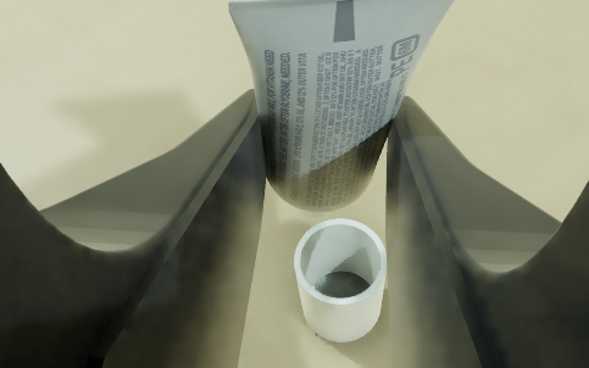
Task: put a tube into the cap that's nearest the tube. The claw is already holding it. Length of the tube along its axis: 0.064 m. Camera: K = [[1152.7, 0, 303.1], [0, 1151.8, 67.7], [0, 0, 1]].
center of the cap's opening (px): [340, 260]
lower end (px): [313, 197]
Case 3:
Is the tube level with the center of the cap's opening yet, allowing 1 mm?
no
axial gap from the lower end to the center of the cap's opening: 14.7 mm
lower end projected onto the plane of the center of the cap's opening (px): [315, 239]
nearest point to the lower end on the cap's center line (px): [340, 219]
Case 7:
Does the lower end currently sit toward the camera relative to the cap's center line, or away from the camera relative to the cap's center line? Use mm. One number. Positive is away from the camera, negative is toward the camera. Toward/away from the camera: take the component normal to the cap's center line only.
3.8
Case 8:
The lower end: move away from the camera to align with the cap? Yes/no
no
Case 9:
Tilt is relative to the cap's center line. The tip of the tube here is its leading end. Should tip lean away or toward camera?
toward
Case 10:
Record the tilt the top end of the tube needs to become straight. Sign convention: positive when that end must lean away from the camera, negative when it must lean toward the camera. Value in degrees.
8.1°
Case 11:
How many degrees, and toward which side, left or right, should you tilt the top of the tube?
4.1 degrees, left
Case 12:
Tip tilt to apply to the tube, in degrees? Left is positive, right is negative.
-4.1°
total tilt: 9.1 deg
